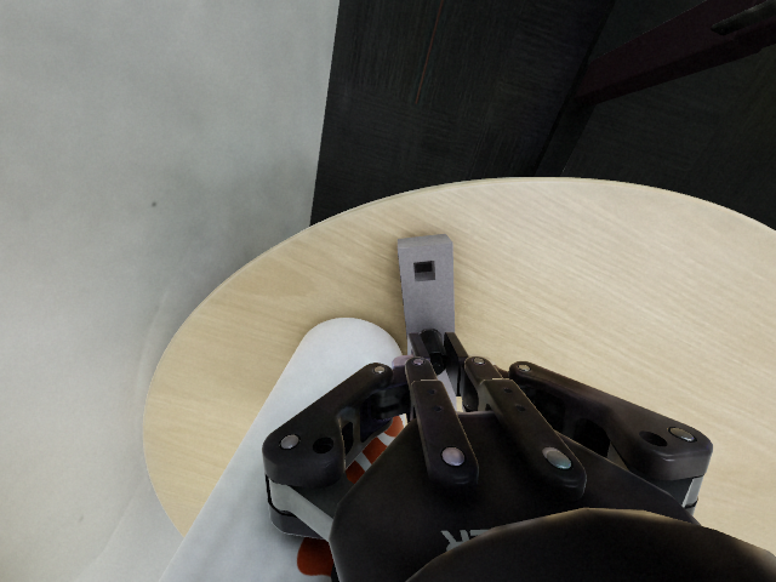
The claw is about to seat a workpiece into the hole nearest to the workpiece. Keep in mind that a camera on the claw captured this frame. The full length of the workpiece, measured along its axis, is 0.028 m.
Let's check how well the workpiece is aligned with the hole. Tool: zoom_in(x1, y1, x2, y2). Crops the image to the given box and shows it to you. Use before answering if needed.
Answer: zoom_in(350, 270, 480, 400)
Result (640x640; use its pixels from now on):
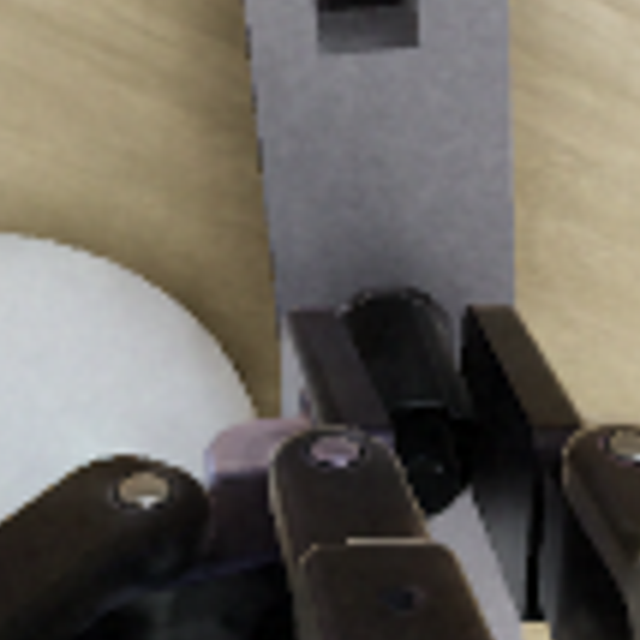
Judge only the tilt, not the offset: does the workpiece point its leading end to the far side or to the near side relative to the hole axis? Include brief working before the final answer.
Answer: Leading end at [385, 338]
20 mm back along its center line: [409, 444]
If it were straight, that would be at [401, 430]
The difference has a component of 15.8 px to the far side
At about 6.64 px/mm, that's 15.8 / 6.64 = 2.4 mm
Its back end leans asin(2.4 / 20) = 7° that way, so its leading end points to the near side
Final answer: near side
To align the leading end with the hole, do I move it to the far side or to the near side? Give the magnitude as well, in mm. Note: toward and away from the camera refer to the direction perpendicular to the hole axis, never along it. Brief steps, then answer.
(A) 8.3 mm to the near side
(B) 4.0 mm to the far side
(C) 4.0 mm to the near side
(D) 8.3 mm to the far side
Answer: Leading end at [385, 338], hole at [389, 341]
Gap along the axis ≈ 5.2 mm
Pushed straight in, it lands at [381, 317]
Its miss has a component of 24.2 px to the near side
Scale that way ≈ 6.03 px/mm
Offset = 24.2 / 6.03 = 4.0 mm
Final answer: B
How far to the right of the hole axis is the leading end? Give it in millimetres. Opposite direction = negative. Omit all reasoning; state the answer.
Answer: -0.5
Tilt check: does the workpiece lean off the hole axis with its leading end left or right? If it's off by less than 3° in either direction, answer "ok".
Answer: ok
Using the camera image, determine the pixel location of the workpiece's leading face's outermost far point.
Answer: [392, 381]
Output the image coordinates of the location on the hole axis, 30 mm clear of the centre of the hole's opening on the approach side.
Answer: [415, 482]
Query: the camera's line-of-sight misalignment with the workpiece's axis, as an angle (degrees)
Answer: 41°
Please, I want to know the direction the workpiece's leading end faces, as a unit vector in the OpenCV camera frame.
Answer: [-0.02, -0.50, 0.87]
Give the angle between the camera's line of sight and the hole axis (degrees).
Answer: 34°
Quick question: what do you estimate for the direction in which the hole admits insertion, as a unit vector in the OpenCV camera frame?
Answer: [0.04, -0.40, 0.92]
